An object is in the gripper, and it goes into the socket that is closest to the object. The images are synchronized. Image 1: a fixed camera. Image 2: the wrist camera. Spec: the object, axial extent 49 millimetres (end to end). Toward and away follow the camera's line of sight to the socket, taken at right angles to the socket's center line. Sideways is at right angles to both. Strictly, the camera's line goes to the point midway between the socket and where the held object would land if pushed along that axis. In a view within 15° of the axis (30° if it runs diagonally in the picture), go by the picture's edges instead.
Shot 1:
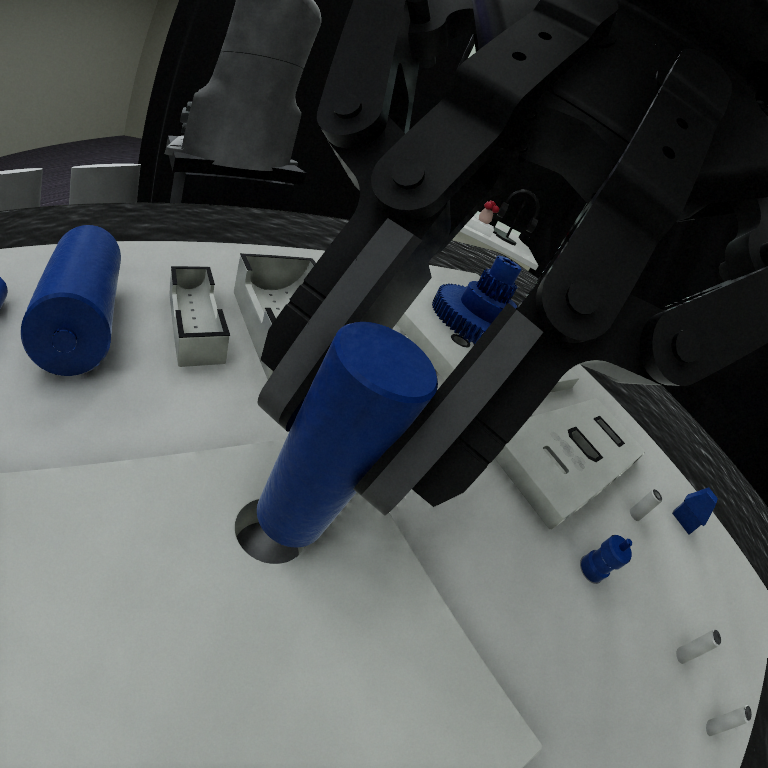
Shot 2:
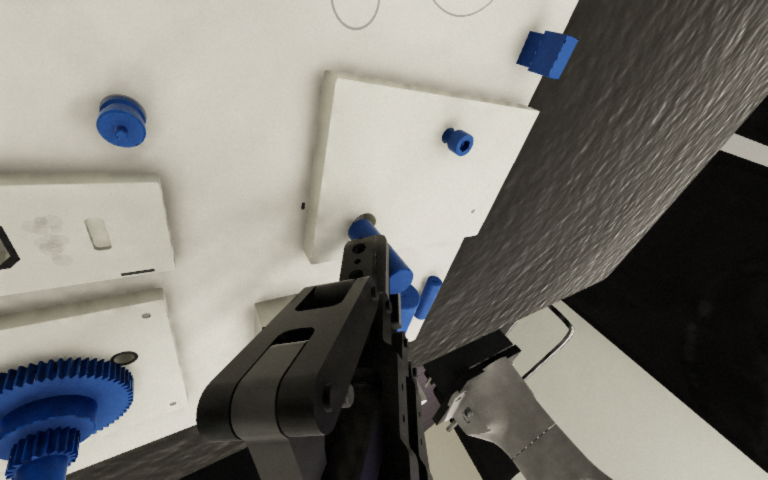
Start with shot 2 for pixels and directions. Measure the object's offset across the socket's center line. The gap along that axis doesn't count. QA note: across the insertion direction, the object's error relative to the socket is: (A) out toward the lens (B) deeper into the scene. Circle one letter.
A
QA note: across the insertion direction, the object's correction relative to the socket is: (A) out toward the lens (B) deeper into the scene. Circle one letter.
B
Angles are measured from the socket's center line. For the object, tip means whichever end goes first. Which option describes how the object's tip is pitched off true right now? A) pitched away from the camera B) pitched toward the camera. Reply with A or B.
A
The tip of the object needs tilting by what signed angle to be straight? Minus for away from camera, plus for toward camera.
+7°
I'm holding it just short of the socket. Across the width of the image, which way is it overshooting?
To the left.
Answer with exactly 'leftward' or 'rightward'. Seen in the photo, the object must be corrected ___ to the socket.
rightward
